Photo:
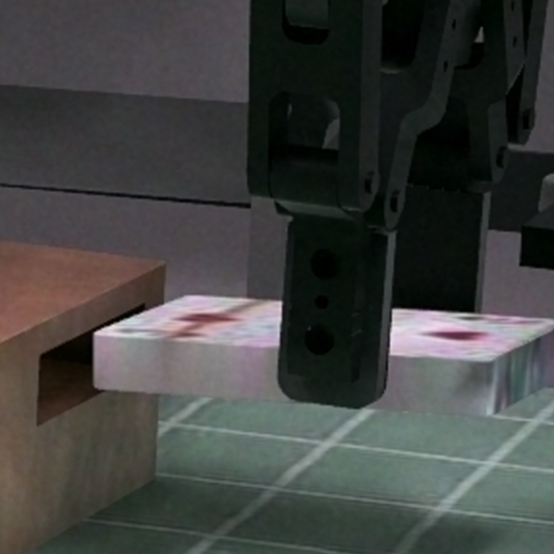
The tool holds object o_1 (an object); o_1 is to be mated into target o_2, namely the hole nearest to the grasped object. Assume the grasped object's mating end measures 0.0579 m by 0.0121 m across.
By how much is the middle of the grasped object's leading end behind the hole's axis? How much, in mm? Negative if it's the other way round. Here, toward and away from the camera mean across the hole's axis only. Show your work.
Leading end at (137, 340), hole at (92, 363)
Gap along the axis ≈ 5.6 mm
Pushed straight in, it lands at (113, 337)
Its miss has a component of 18.2 px away from the viewer
Scale that way ≈ 1.62 px/mm
Offset = 18.2 / 1.62 = 11.2 mm
So: 11.2
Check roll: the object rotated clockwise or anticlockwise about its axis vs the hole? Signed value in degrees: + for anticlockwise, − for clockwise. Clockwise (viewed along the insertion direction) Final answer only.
-2
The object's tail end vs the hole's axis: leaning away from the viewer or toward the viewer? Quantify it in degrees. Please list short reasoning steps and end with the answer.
Leading end at (137, 340)
50 mm back along its center line: (354, 355)
If it were straight, that would be at (354, 369)
The difference has a component of 0.6 px toward the viewer
At about 1.44 px/mm, that's 0.6 / 1.44 = 0.4 mm
Its tail end leans asin(0.4 / 50) = 0° that way
So: 0°
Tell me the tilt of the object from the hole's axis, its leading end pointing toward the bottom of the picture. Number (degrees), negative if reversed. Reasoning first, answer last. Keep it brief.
Leading end at (137, 340)
50 mm back along its center line: (354, 355)
If it were straight, that would be at (354, 369)
The difference has a component of 13.7 px toward the top of the picture
At about 4.65 px/mm, that's 13.7 / 4.65 = 2.9 mm
Its tail end leans asin(2.9 / 50) = 3° that way, so its leading end points toward the bottom of the picture
So: 3
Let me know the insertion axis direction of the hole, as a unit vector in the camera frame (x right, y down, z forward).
[-0.91, -0.11, 0.41]
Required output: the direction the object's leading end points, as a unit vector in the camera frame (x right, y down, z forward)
[-0.91, -0.06, 0.41]
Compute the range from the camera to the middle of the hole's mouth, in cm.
115.2 cm
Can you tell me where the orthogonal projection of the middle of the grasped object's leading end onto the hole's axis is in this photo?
(116, 366)
